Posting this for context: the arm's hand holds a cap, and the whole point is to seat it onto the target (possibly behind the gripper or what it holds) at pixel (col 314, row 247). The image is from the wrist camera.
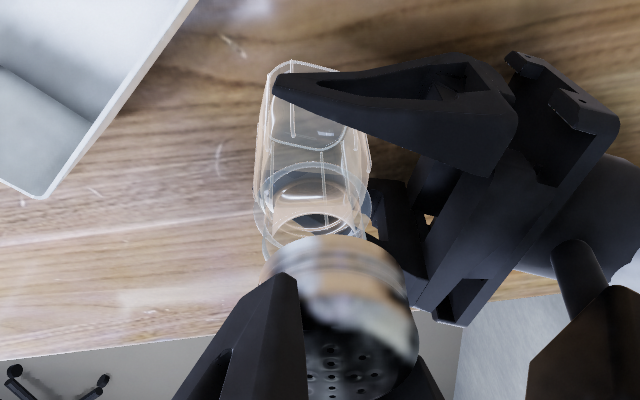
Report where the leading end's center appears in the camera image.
(331, 288)
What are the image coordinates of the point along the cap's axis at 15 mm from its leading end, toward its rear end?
(331, 346)
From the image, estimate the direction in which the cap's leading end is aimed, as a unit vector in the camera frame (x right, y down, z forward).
[0.02, -0.60, 0.80]
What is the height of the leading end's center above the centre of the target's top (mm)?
22
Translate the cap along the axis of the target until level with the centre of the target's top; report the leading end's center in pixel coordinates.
(325, 224)
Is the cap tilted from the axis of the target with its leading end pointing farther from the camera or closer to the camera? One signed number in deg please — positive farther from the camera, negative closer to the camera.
1
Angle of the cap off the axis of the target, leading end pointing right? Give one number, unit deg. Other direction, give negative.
4
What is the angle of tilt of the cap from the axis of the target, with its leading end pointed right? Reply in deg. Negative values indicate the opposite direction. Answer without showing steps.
4
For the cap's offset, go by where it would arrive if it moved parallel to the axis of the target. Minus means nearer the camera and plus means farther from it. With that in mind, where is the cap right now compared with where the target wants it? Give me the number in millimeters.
-8 mm
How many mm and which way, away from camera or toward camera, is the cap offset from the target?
8 mm toward the camera.
